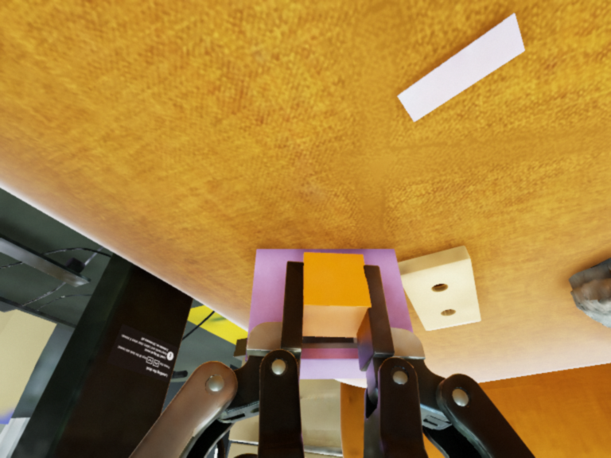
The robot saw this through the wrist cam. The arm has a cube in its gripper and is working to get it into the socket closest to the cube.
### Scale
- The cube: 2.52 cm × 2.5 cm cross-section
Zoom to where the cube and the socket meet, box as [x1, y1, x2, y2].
[250, 250, 390, 390]
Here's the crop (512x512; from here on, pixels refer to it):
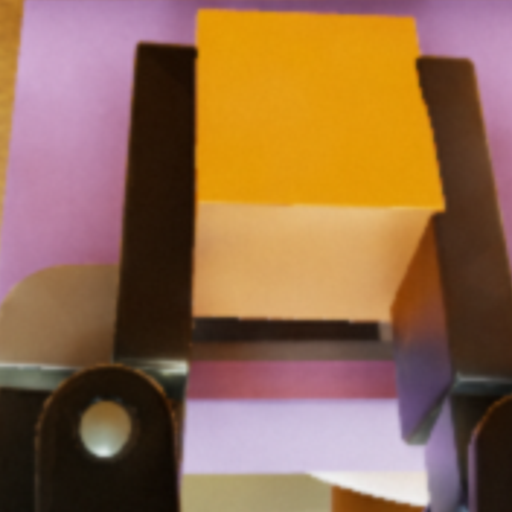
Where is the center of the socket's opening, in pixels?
(284, 235)
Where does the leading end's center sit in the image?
(288, 222)
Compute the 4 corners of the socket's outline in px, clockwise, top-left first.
(179, 141), (377, 140), (400, 340), (179, 342)
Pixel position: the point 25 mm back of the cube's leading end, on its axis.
(313, 103)
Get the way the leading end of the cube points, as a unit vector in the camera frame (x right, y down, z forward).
[-0.06, 0.69, 0.72]
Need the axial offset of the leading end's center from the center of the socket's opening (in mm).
13.3 mm
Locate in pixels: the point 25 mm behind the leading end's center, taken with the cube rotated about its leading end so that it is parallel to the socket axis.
(305, 122)
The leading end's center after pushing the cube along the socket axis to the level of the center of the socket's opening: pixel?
(281, 265)
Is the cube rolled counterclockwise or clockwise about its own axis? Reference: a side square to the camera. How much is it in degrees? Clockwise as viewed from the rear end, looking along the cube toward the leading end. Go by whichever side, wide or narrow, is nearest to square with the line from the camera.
counterclockwise, 13 deg
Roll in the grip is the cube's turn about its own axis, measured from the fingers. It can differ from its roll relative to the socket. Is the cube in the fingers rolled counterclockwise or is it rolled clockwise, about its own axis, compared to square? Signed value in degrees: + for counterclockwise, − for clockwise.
1
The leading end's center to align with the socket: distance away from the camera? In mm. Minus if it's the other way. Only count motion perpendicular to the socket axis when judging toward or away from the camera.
4.1
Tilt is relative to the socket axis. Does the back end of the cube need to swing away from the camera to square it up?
No
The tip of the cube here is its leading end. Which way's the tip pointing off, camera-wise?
Toward the camera.
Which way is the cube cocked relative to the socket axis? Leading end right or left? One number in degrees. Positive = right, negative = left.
-1
